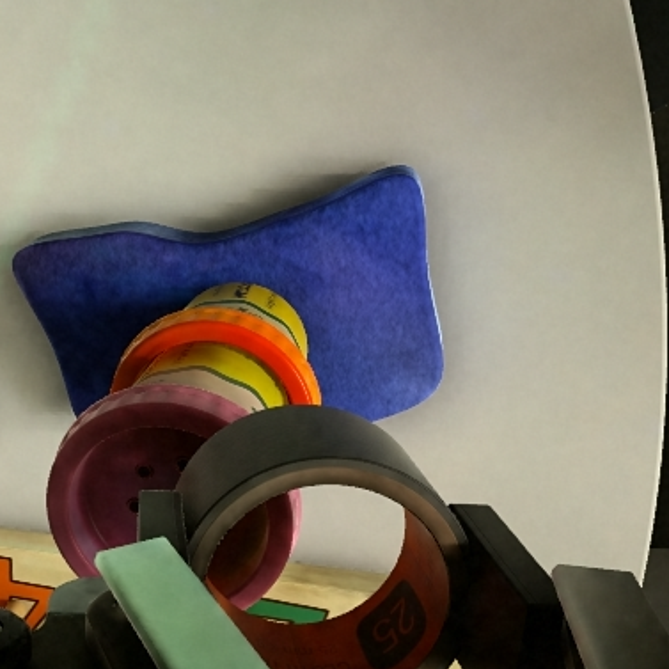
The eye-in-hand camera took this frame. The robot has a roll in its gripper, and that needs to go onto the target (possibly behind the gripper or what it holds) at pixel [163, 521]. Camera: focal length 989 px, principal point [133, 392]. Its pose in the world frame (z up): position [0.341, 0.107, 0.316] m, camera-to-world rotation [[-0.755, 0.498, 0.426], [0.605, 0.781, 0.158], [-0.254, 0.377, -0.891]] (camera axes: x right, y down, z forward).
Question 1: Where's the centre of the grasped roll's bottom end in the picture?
[298, 527]
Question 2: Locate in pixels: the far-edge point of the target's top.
[133, 619]
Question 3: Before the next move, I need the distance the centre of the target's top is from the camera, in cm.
19.5 cm
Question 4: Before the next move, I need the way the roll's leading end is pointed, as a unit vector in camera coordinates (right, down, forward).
[0.00, -0.28, 0.96]
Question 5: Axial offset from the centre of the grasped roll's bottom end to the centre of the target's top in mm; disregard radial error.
10 mm
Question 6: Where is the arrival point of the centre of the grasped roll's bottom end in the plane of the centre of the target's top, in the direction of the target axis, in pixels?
[304, 500]
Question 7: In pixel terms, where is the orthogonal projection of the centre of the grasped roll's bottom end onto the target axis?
[150, 548]
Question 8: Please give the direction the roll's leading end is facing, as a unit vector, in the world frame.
[0.27, -0.07, -0.96]
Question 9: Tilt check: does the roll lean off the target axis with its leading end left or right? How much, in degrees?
left, 12.7 degrees
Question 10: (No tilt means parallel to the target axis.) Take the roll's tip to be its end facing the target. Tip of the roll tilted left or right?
Left
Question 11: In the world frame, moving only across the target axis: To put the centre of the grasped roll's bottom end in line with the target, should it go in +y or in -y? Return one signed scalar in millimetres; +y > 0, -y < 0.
-10
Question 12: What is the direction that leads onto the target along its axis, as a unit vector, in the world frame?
[0.00, 0.00, -1.00]
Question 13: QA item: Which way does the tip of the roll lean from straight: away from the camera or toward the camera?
The tip leans 10.1° away from the camera.
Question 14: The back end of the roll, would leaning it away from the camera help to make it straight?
Yes
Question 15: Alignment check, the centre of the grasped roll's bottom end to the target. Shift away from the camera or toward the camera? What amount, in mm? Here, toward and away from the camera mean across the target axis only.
away, 15 mm
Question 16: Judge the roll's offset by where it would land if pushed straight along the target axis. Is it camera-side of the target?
Yes.
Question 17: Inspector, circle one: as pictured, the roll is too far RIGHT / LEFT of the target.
Right
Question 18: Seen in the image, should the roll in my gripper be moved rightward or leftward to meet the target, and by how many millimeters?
Leftward, 24 mm
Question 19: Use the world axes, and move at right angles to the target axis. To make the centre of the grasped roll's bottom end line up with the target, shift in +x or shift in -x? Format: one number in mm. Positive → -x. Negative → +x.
-26
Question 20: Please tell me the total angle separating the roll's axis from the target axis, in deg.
16.2 degrees
